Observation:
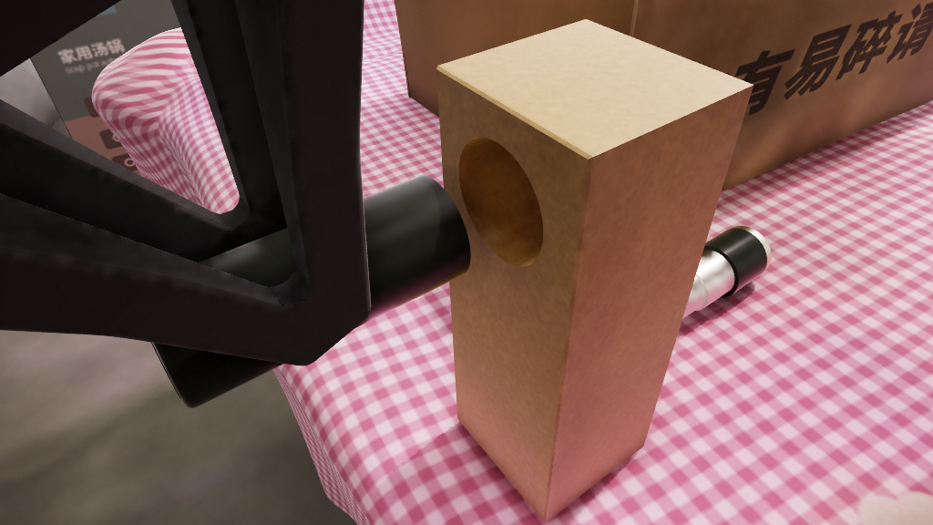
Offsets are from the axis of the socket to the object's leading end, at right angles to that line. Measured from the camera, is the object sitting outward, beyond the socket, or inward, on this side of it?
Outward
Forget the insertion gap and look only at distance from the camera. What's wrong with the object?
Too far from the camera.
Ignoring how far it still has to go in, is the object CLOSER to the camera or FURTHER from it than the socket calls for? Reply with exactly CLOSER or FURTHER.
FURTHER
